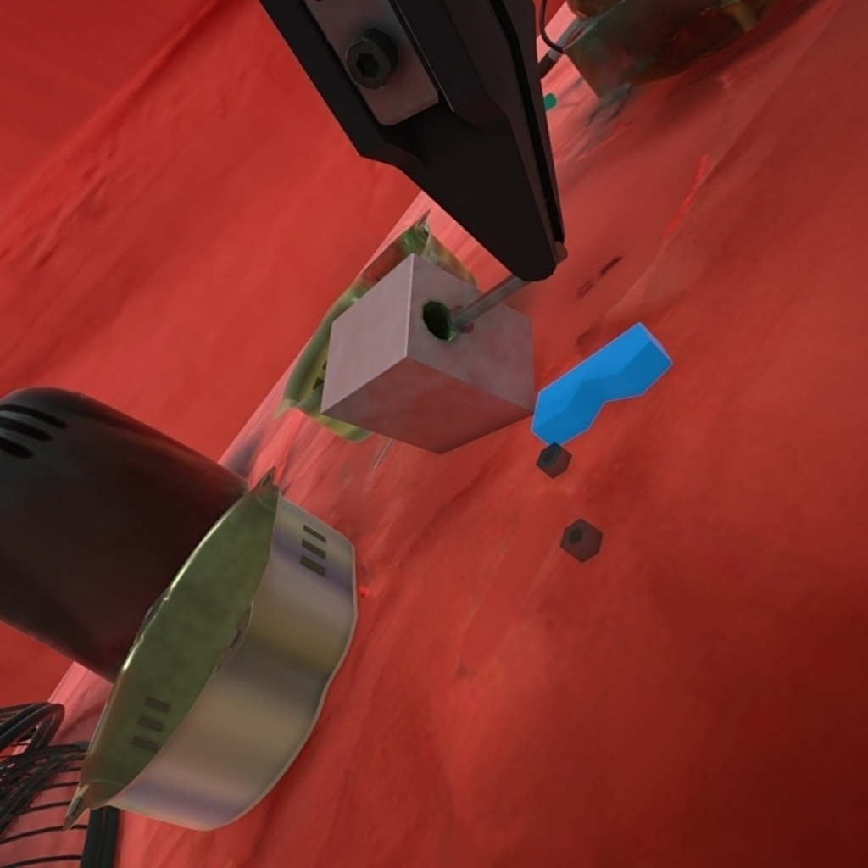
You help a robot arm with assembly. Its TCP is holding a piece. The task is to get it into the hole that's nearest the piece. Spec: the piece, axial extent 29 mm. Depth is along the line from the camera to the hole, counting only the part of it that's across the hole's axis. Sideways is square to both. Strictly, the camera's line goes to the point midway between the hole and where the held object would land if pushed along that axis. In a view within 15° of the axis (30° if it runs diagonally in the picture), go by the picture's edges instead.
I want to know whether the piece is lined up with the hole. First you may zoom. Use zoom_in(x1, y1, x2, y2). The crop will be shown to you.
zoom_in(370, 260, 510, 400)
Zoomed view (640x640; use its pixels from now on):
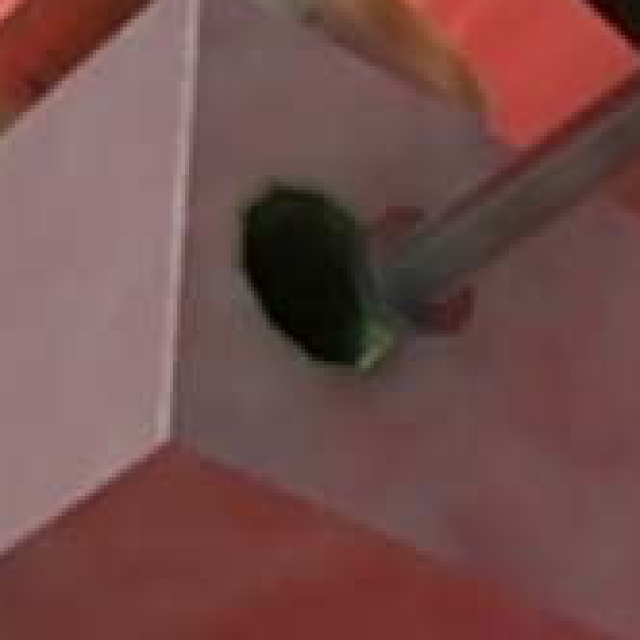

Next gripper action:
Shift the piece 0.23 cm toward the top of the picture. Then guide it straight in.

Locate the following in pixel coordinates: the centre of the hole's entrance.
[319, 276]

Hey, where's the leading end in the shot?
[388, 293]

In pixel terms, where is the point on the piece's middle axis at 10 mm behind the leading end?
[536, 189]

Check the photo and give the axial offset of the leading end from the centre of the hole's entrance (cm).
0.24

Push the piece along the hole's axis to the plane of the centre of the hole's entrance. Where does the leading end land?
[355, 315]

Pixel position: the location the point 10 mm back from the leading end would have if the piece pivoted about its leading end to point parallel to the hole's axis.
[541, 190]
